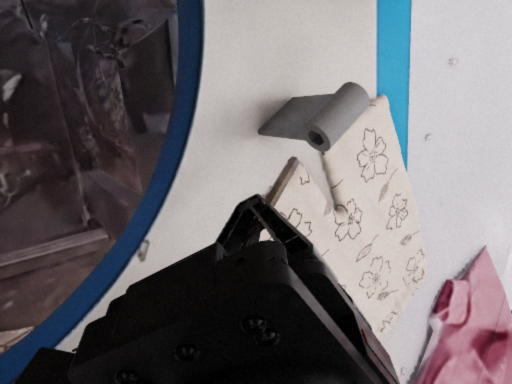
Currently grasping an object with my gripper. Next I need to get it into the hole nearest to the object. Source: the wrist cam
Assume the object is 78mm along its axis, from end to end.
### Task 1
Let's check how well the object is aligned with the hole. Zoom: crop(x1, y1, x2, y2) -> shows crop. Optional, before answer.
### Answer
crop(230, 100, 340, 210)
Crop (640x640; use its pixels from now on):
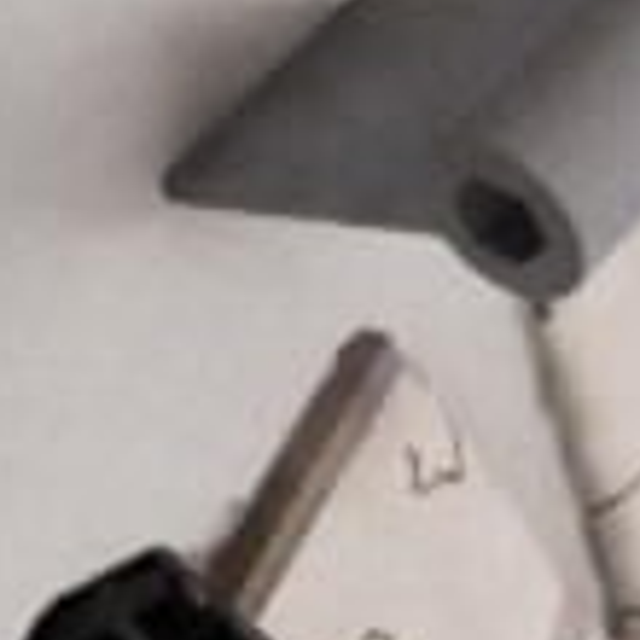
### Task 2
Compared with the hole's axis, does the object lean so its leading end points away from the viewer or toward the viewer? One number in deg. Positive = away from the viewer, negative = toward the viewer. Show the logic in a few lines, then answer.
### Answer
If it were straight, the object would be seen about 63° from end-on
It's seen about 51° from end-on
Its rear end leans 63 - 51 = 12° toward the viewer, so its leading end points away from the viewer
Final answer: 12
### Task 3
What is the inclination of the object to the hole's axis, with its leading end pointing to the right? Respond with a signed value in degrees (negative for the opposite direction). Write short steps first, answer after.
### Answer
Leading end at (376, 346)
30 mm back along its center line: (245, 572)
If it were straight, that would be at (176, 556)
The difference has a component of 59.8 px to the right
At about 10.9 px/mm, that's 59.8 / 10.9 = 5.5 mm
Its rear end leans asin(5.5 / 30) = 11° that way, so its leading end points to the left
Final answer: -11
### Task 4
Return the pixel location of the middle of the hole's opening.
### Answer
(498, 221)
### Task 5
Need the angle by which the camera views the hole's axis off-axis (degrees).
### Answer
58
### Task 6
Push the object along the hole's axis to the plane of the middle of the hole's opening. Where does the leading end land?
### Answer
(503, 214)
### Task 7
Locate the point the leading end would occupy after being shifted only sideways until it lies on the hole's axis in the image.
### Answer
(372, 353)
